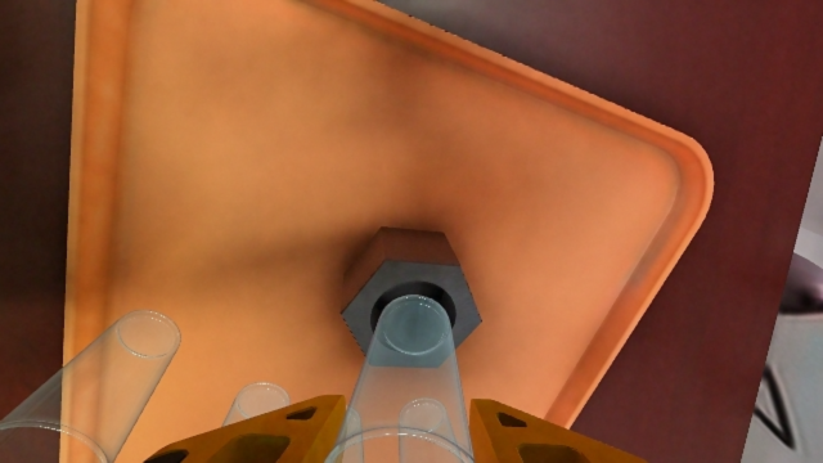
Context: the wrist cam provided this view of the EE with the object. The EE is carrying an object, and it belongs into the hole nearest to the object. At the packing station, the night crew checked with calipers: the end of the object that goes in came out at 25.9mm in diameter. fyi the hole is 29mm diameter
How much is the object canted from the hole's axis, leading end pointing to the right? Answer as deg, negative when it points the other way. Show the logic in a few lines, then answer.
Leading end at [414, 325]
30 mm back along its center line: [408, 395]
If it were straight, that would be at [429, 398]
The difference has a component of 19.7 px to the left
At about 3.96 px/mm, that's 19.7 / 3.96 = 5.0 mm
Its back end leans asin(5.0 / 30) = 10° that way, so its leading end points to the right
Final answer: 10
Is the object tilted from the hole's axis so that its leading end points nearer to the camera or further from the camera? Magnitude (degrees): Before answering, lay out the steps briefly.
Leading end at [414, 325]
30 mm back along its center line: [408, 395]
If it were straight, that would be at [429, 398]
The difference has a component of 5.6 px nearer to the camera
At about 2.94 px/mm, that's 5.6 / 2.94 = 1.9 mm
Its back end leans asin(1.9 / 30) = 4° that way, so its leading end points further from the camera
Final answer: 4° further
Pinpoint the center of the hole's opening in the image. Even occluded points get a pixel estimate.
[413, 318]
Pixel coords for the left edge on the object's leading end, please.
[379, 330]
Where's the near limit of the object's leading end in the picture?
[408, 294]
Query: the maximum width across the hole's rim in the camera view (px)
87
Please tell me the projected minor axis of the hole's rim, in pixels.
71
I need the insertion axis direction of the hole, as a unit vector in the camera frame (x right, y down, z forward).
[-0.12, -0.38, 0.92]
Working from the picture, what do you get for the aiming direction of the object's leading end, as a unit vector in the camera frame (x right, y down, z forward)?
[0.06, -0.35, 0.93]
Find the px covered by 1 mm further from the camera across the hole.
2.5
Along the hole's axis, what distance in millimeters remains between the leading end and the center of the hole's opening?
3.8 mm
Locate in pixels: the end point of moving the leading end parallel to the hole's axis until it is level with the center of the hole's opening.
[413, 319]
